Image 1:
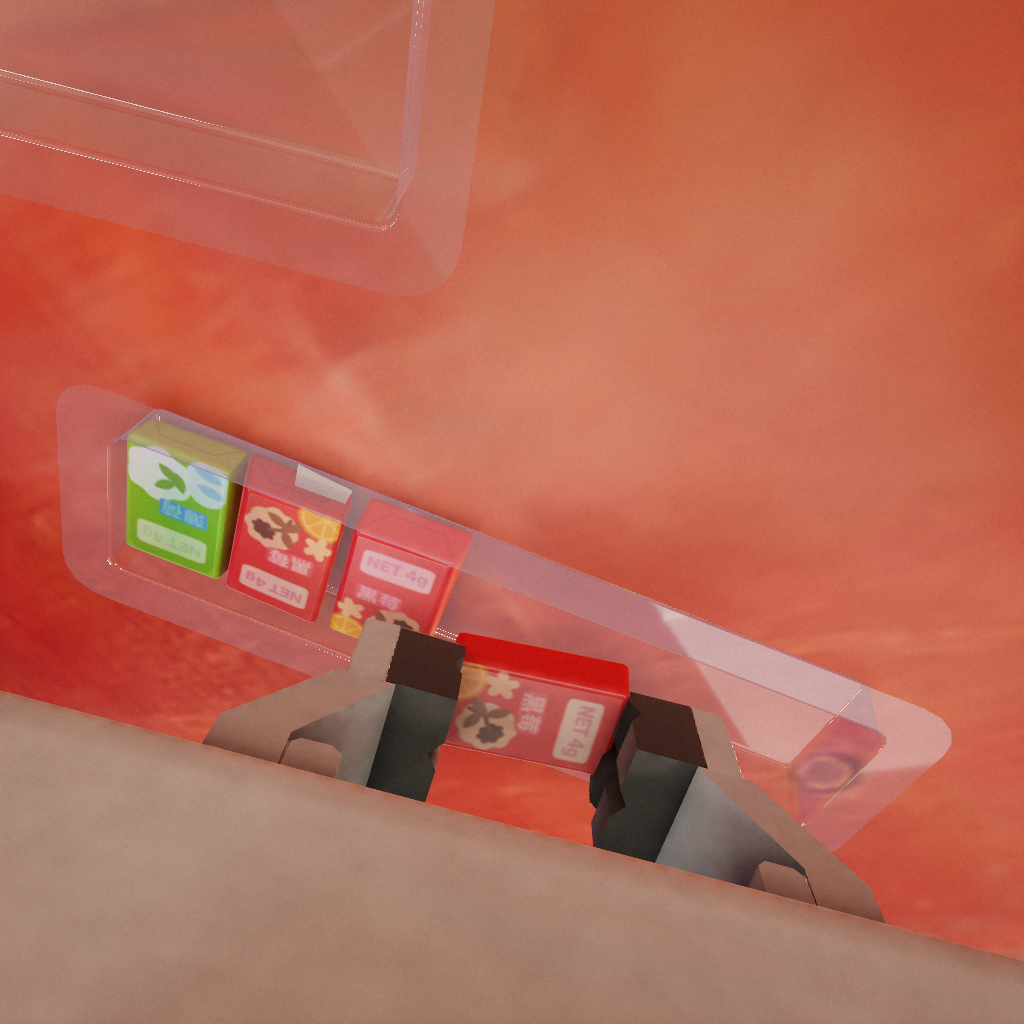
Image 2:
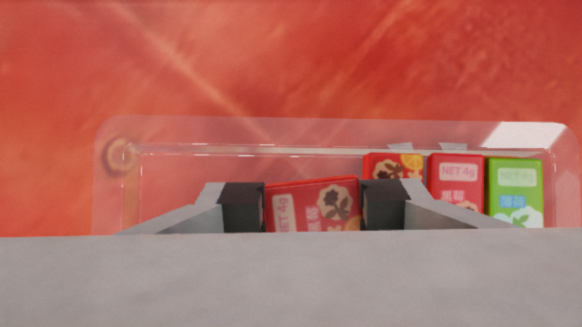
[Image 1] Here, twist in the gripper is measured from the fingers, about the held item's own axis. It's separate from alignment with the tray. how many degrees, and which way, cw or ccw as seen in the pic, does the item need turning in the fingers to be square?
5° cw

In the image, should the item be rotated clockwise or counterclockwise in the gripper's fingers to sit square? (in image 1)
clockwise

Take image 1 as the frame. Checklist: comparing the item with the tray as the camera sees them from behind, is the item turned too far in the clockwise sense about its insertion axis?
No

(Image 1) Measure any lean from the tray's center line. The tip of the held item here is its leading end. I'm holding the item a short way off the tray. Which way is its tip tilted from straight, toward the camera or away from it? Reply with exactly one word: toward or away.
away

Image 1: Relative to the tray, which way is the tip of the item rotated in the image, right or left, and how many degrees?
Left, 6 degrees

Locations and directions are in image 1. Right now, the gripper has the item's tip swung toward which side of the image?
Left

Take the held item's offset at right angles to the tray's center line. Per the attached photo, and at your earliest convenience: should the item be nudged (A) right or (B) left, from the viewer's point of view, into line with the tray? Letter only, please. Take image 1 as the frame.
B

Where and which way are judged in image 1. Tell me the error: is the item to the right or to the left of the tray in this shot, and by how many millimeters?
To the right, 10 millimeters
